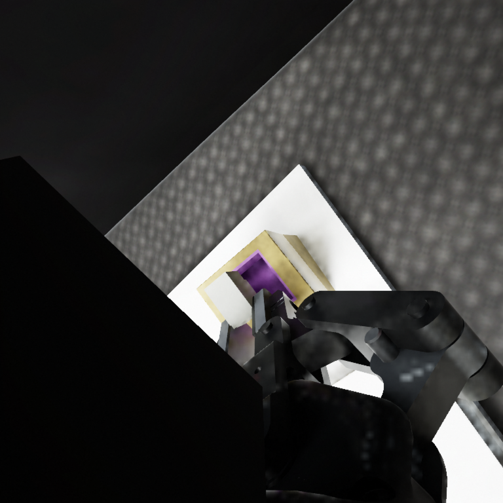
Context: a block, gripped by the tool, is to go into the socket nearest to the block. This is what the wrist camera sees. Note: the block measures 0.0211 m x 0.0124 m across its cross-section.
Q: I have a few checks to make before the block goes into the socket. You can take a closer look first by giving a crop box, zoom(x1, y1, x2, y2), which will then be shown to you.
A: zoom(170, 240, 340, 410)
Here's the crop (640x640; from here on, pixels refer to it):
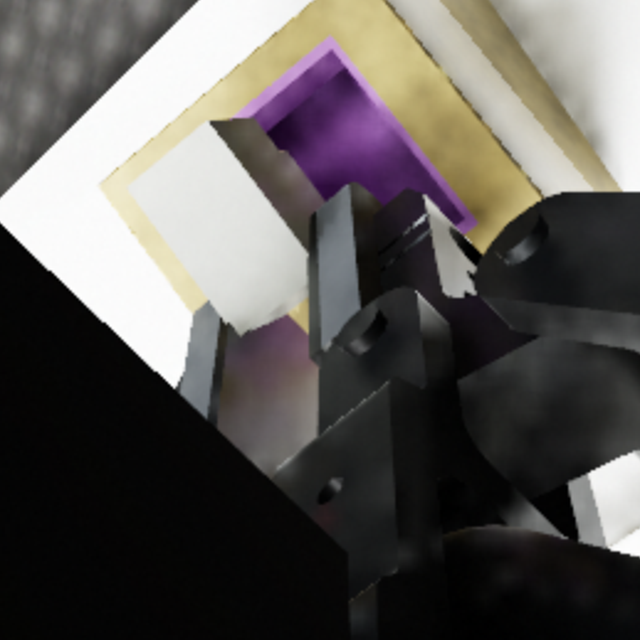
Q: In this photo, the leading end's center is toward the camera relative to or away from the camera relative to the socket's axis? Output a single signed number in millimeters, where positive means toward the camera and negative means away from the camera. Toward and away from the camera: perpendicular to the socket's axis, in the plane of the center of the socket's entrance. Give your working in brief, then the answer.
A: Leading end at [292, 209], socket at [342, 177]
Gap along the axis ≈ 0.7 mm
Pushed straight in, it lands at [293, 209]
Its miss has a component of 53.8 px away from the camera
Scale that way ≈ 7.68 px/mm
Offset = 53.8 / 7.68 = 7.0 mm
Answer: -7.0
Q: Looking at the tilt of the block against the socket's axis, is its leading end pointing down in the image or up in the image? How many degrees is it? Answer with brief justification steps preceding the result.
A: Leading end at [292, 209]
20 mm back along its center line: [240, 224]
If it were straight, that would be at [239, 222]
The difference has a component of 2.3 px down in the image
At about 8.82 px/mm, that's 2.3 / 8.82 = 0.3 mm
Its tail end leans asin(0.3 / 20) = 1° that way, so its leading end points up in the image
Answer: 1° up
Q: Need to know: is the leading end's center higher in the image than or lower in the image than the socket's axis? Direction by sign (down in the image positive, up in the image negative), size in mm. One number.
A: 2.6
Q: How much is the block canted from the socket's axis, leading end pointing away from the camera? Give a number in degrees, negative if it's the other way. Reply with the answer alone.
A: 0
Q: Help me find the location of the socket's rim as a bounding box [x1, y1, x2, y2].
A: [223, 47, 465, 308]
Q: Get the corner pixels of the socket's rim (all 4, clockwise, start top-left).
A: [223, 138], [331, 47], [465, 218], [352, 308]
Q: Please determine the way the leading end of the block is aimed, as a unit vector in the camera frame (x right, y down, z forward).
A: [0.29, 0.01, 0.96]
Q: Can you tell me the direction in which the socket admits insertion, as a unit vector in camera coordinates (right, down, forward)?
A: [0.29, 0.02, 0.96]
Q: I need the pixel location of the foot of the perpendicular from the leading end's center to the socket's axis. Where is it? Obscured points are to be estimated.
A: [340, 178]
